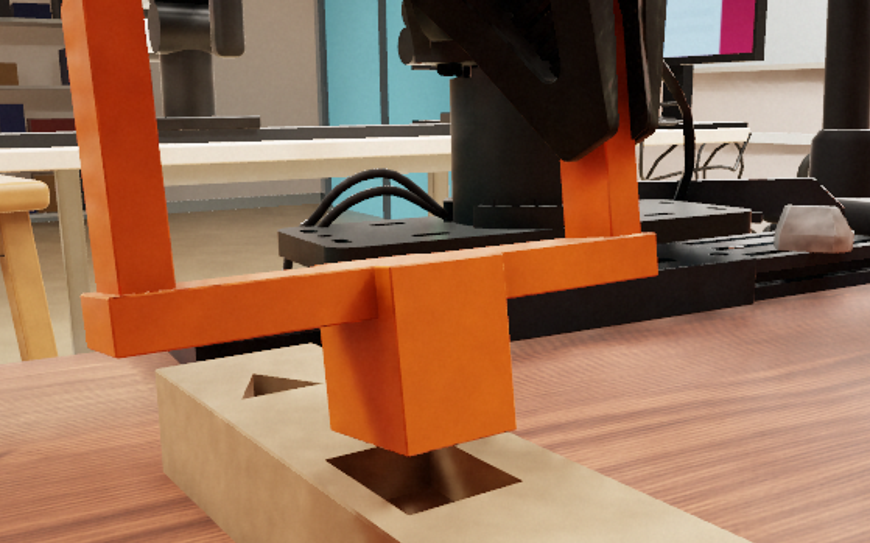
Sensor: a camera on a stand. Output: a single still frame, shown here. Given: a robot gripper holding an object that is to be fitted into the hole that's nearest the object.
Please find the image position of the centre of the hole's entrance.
(420, 470)
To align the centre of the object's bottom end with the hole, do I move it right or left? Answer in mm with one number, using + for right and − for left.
0
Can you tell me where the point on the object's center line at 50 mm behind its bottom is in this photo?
(394, 145)
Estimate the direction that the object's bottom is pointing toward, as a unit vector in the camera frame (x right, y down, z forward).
[0.08, 0.99, 0.11]
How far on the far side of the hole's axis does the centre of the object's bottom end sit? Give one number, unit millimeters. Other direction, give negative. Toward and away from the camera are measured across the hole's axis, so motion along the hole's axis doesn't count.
2
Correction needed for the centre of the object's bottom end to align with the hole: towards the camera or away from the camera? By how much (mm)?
towards, 2 mm
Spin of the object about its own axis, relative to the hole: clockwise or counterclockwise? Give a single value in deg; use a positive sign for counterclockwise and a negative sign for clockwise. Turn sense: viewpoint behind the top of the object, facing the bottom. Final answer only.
-1.1
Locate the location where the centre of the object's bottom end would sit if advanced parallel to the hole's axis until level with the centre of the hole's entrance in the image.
(421, 466)
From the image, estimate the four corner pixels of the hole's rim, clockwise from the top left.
(324, 459), (430, 433), (523, 481), (408, 515)
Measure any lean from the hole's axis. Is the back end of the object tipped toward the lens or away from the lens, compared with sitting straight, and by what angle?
Away from the lens, 6.6°
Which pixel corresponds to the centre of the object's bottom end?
(420, 430)
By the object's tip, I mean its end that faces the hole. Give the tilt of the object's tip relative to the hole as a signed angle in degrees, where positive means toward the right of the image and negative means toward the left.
+4.1°
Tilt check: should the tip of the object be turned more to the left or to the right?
left
